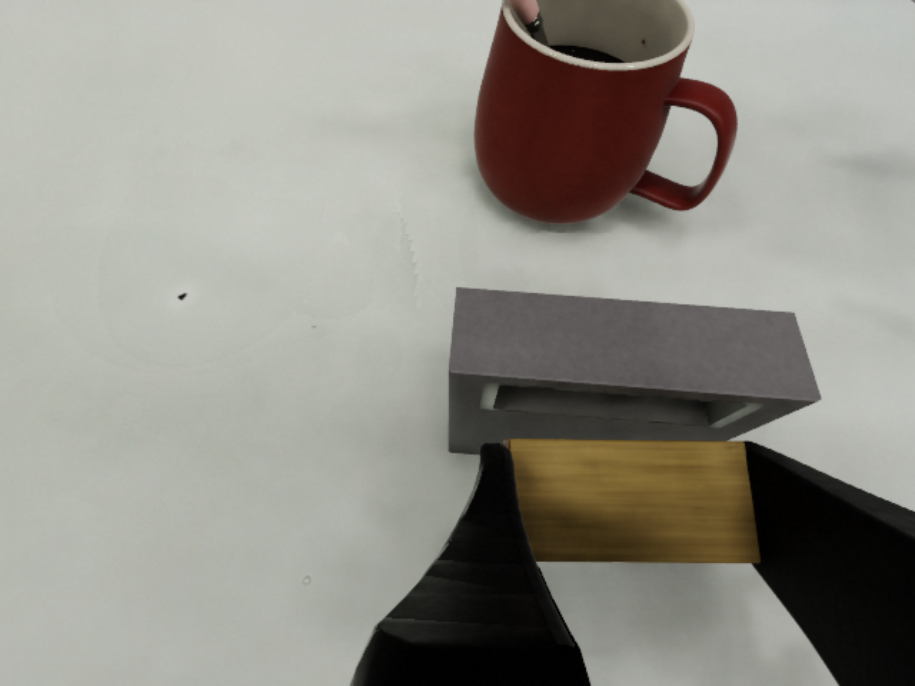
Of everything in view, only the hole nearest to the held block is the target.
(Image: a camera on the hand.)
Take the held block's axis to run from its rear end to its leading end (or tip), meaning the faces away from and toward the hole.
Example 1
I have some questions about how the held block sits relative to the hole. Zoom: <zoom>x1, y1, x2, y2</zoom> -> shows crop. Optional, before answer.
<zoom>415, 186, 915, 686</zoom>
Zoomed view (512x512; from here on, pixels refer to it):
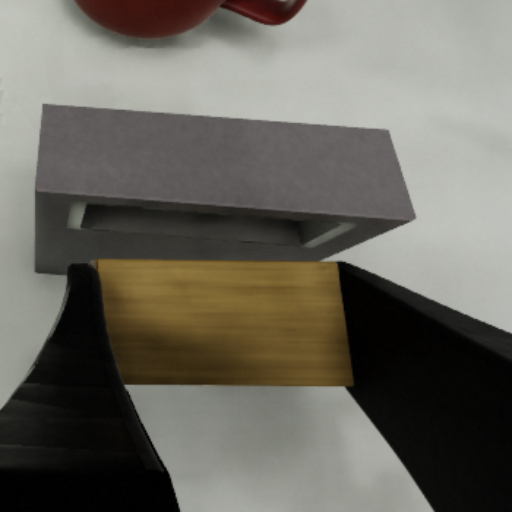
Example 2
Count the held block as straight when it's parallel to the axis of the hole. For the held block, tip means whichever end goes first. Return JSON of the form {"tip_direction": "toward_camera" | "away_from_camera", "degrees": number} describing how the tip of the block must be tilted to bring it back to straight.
{"tip_direction": "away_from_camera", "degrees": 14}
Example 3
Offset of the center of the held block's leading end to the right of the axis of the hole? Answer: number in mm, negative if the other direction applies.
0.6
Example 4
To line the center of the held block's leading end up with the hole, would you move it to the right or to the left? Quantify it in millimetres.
Left, 0.6 mm
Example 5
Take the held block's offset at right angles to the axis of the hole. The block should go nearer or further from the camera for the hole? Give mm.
Nearer, 1.8 mm.
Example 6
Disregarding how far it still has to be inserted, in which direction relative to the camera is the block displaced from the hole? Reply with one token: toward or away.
away
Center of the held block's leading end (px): (206, 260)
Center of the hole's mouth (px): (201, 226)
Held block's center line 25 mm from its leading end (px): (214, 366)
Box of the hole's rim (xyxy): [79, 203, 342, 245]
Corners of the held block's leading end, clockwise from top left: (89, 259), (96, 258), (338, 261), (303, 261)
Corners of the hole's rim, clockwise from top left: (86, 203), (342, 224), (301, 245), (79, 227)
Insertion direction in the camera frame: [0.08, -0.89, 0.45]
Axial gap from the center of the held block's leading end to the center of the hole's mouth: 8.5 mm
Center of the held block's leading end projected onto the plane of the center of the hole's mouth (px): (203, 228)
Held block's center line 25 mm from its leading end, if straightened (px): (216, 368)
